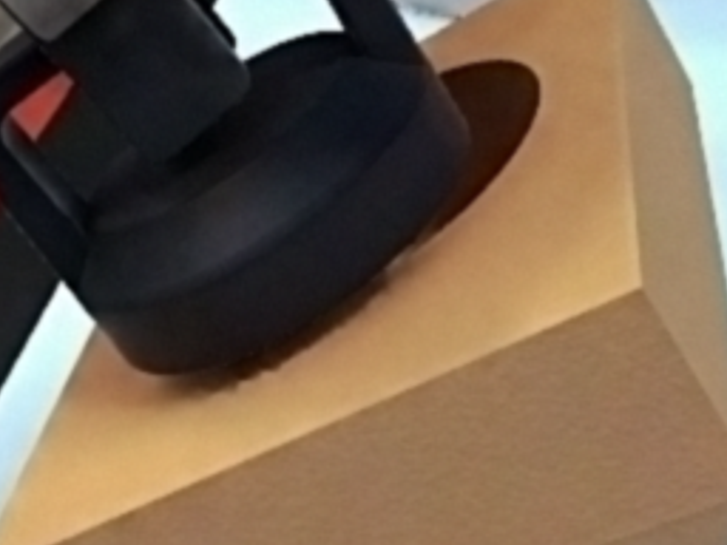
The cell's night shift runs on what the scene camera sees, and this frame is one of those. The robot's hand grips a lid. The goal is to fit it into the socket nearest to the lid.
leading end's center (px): x=288, y=232
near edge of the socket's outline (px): x=417, y=249
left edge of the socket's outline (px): x=203, y=307
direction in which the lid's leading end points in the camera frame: [0.51, 0.70, 0.49]
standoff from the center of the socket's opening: 4.5 mm
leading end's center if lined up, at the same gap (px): x=349, y=169
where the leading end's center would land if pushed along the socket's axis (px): x=302, y=250
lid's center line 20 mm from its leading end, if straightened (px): x=223, y=147
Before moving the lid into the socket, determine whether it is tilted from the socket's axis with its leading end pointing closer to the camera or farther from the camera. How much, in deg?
farther, 1°
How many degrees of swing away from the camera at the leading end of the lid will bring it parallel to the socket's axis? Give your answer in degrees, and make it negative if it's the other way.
-1
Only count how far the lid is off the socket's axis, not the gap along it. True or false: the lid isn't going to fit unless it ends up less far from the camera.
False
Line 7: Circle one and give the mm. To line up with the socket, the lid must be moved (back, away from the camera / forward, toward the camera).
Back, away from the camera, 7.7 mm
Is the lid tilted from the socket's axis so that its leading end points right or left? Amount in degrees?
left, 2°
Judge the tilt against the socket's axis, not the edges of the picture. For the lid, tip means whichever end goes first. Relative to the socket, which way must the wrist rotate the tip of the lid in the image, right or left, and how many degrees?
Right, 2 degrees
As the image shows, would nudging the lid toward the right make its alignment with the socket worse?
No
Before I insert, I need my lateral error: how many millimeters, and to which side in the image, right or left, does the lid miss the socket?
16.1 mm, left
